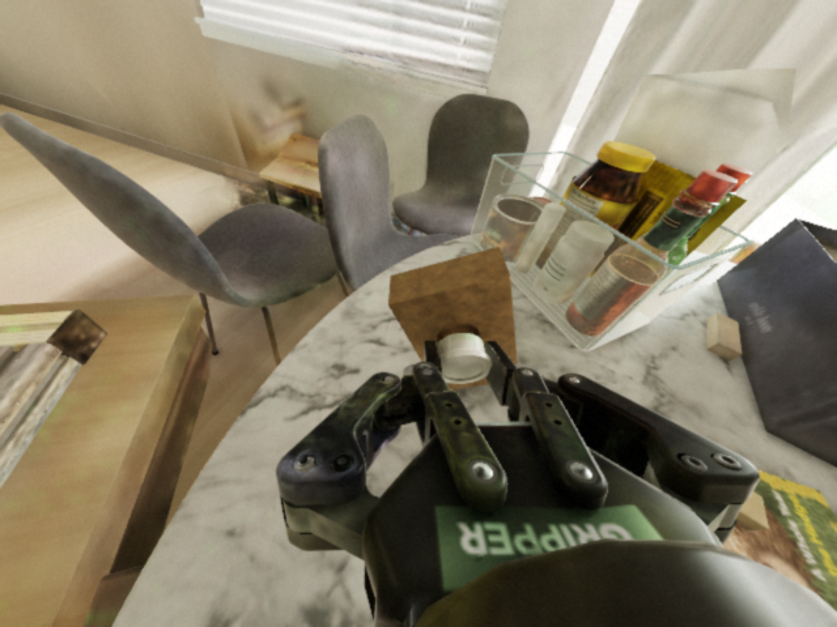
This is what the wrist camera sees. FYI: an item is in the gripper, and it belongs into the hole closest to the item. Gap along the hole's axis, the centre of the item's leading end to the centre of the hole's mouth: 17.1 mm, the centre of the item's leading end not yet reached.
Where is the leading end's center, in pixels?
(459, 346)
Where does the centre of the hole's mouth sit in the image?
(458, 337)
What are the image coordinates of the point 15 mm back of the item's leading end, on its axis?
(462, 367)
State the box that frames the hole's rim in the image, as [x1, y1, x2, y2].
[436, 323, 480, 349]
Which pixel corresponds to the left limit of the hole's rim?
(436, 340)
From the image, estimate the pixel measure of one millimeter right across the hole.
1.4
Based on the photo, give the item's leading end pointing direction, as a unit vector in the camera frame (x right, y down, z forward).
[-0.02, -0.76, 0.65]
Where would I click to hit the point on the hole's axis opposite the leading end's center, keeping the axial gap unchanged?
(461, 358)
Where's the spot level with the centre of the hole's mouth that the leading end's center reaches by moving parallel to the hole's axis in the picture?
(456, 325)
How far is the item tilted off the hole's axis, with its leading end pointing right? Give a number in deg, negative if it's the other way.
0
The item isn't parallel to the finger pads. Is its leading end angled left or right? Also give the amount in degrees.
0 degrees
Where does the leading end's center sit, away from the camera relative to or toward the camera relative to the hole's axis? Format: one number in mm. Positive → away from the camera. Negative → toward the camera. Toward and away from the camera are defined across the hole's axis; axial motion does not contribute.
-14
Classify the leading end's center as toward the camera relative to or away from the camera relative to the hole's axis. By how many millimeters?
toward, 14 mm
